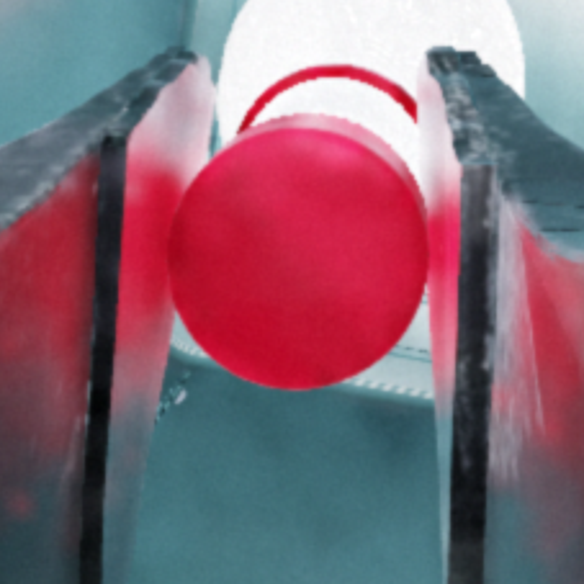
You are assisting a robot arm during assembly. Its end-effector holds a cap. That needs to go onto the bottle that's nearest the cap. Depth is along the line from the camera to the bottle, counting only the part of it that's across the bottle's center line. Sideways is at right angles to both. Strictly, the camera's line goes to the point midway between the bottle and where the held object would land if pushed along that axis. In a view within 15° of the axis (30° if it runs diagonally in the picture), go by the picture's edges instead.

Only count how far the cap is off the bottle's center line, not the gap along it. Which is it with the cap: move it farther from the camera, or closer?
Move it closer to the camera, 2.7 mm.

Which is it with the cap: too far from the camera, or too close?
Too far from the camera, 2.7 mm.

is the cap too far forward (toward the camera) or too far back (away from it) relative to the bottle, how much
too far back, 2.7 mm

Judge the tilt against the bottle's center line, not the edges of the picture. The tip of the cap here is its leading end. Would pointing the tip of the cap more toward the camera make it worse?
No

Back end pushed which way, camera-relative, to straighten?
Away from the camera.
